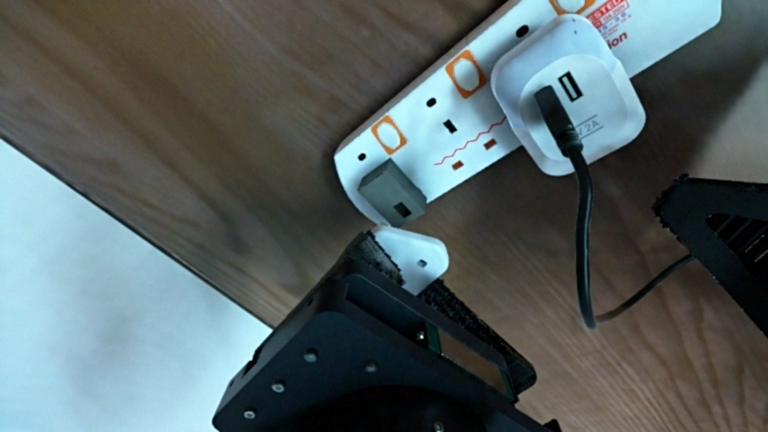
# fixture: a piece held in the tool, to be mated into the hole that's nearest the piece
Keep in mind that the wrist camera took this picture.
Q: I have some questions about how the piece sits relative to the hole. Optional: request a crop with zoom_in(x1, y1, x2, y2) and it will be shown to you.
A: zoom_in(340, 160, 440, 260)
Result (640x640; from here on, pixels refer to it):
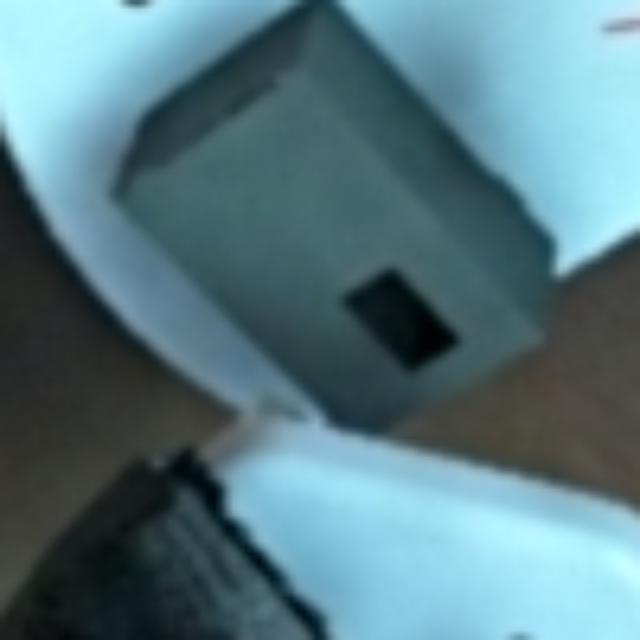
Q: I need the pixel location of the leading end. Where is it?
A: (289, 416)
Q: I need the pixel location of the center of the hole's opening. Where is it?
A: (401, 320)
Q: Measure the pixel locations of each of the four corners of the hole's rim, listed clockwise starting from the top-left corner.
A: (337, 299), (392, 265), (464, 341), (409, 374)
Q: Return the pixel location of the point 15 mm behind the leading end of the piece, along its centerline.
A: (264, 518)
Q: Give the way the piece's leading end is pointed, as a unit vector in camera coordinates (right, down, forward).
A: [0.15, -0.57, 0.81]
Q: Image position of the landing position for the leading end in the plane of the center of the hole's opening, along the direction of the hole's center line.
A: (308, 341)
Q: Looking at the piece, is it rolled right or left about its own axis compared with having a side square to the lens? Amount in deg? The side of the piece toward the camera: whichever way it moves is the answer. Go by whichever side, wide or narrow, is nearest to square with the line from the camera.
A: Right, 23°
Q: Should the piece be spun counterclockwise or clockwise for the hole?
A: Clockwise
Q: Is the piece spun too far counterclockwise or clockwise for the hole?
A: Counterclockwise
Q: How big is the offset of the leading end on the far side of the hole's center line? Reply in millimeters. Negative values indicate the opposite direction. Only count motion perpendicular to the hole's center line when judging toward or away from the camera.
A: +4.9
